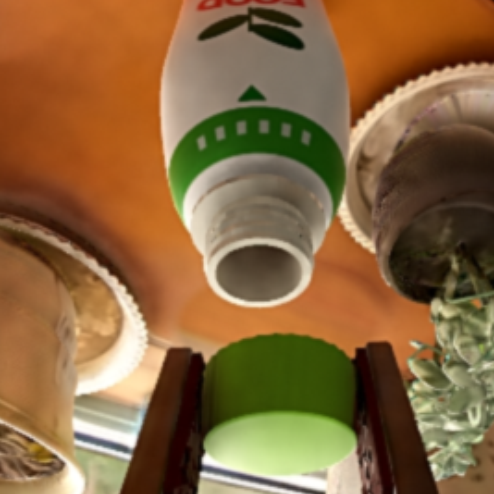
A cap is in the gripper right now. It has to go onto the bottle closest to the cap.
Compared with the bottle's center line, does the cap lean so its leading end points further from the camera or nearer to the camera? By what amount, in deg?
1.0 degrees further
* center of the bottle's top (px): (258, 274)
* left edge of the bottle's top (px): (206, 276)
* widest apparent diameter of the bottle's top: 104 px
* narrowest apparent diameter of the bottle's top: 69 px
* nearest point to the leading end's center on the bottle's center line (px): (260, 374)
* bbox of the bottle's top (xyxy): [206, 237, 311, 307]
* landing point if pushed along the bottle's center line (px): (275, 278)
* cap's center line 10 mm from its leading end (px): (279, 420)
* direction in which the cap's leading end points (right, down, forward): [0.02, -0.74, 0.67]
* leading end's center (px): (279, 377)
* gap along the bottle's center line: 27.1 mm
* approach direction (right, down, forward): [0.01, -0.75, 0.66]
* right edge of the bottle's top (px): (312, 273)

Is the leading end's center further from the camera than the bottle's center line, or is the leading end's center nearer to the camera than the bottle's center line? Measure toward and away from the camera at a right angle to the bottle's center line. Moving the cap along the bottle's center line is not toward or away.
further
